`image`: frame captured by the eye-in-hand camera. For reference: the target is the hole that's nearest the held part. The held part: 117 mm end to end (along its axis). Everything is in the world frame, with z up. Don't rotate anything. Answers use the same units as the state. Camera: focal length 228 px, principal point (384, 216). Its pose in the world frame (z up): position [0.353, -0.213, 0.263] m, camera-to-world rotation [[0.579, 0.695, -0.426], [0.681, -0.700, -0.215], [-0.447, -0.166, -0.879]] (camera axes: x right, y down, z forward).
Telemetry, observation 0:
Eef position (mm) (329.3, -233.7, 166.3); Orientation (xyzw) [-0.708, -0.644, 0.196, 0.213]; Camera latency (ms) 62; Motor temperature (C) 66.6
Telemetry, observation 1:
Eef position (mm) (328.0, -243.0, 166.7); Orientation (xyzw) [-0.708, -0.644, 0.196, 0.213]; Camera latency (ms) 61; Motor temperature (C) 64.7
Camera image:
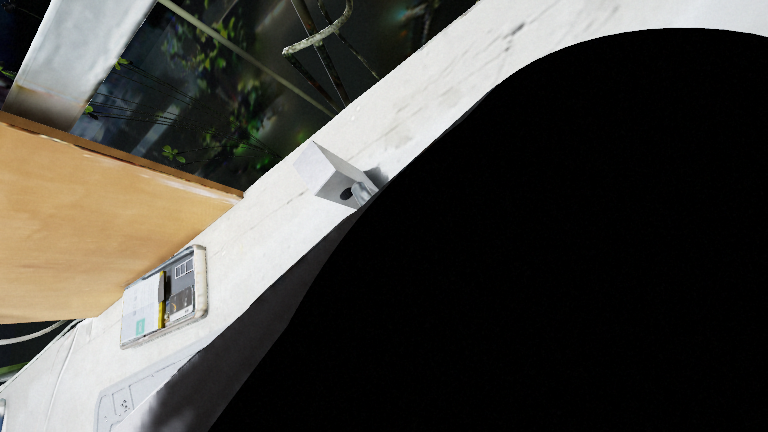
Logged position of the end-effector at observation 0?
(329.3, -233.7, 166.3)
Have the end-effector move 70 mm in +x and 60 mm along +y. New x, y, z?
(398.0, -183.0, 166.7)
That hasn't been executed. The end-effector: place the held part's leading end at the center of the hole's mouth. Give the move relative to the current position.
(-5.3, -9.4, -5.3)
